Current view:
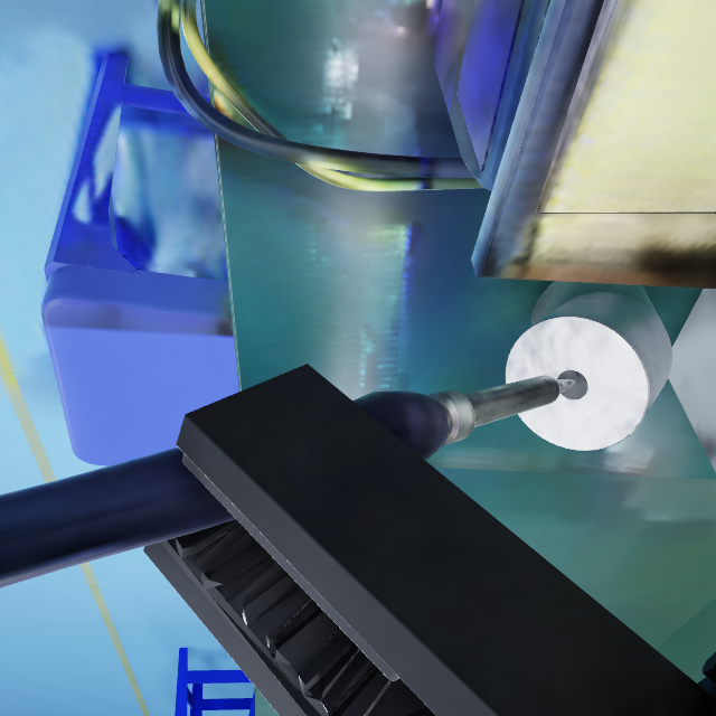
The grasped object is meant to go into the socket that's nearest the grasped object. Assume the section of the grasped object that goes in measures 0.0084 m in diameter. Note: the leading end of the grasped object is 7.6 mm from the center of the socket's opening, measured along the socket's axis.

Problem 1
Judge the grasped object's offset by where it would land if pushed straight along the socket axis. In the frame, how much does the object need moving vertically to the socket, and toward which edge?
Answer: 4.4 mm, toward the bottom edge
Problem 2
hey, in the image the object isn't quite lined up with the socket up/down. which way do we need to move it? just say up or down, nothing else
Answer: down
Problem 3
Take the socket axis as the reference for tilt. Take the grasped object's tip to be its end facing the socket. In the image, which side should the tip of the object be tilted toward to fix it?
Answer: Left
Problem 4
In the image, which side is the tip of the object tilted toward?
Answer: Right
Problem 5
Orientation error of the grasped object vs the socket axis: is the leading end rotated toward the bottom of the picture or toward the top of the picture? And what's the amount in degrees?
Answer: 7° down
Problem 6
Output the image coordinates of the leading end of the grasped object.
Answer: (574, 381)
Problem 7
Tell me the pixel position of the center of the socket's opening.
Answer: (572, 385)
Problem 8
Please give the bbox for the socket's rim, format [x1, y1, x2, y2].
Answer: [556, 370, 588, 399]
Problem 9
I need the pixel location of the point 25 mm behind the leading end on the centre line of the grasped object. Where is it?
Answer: (530, 393)
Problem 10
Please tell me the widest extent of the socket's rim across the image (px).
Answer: 33
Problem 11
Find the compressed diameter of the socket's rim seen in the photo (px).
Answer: 29
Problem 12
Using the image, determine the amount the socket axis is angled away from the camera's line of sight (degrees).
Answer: 26
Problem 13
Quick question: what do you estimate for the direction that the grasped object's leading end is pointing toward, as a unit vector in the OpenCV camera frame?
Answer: [0.73, -0.11, 0.68]
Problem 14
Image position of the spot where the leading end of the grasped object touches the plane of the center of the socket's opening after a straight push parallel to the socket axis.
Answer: (582, 374)
